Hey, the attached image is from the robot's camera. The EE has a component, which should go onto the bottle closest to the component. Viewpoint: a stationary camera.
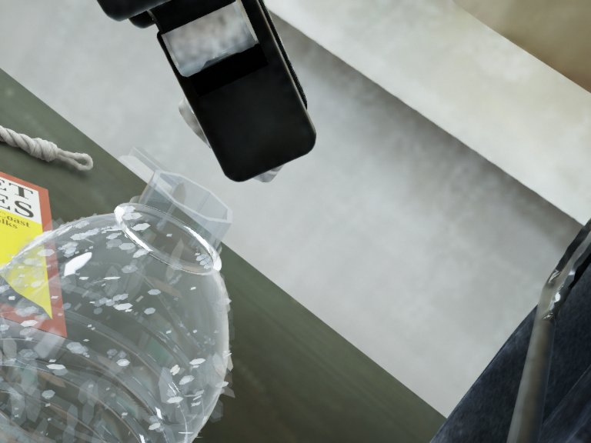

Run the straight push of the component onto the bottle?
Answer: No. Swing the component's upper end 9° to the left, pivoting on its lower end. Then guide it straight on.
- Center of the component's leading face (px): [225, 142]
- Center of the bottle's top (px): [193, 196]
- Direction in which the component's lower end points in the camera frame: [-0.65, 0.73, 0.24]
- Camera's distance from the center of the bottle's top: 22.7 cm
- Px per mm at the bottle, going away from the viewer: 1.3
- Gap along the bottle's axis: 16 mm
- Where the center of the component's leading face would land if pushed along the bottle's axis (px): [193, 196]
